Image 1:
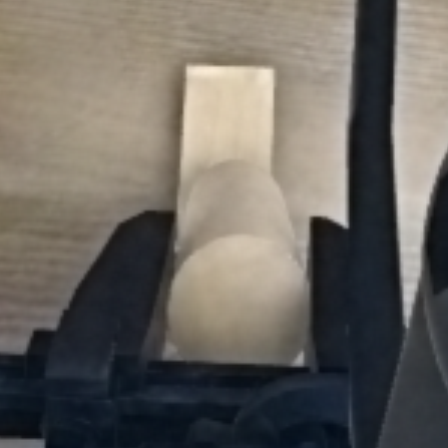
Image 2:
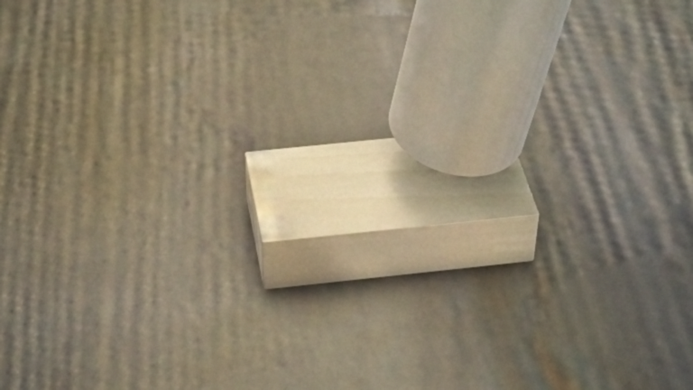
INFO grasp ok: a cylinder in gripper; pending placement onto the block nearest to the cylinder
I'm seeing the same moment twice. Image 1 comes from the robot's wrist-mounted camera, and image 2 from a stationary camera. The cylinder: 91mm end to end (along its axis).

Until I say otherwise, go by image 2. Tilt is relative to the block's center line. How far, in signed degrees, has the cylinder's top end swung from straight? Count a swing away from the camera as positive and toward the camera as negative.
-2°
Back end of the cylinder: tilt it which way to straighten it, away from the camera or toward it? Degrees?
Away from the camera, 2°
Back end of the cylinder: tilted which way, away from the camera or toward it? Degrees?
Toward the camera, 2°
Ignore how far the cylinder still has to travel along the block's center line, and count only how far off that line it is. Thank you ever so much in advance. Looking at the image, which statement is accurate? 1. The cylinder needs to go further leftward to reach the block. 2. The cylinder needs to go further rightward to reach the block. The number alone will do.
1
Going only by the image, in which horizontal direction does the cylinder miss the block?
Rightward
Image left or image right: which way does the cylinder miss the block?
Image right
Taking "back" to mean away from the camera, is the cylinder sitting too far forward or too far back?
too far back
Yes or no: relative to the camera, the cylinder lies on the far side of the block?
Yes
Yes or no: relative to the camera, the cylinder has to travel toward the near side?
Yes
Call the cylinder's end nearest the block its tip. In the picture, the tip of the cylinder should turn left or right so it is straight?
right
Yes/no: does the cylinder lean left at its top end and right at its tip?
no
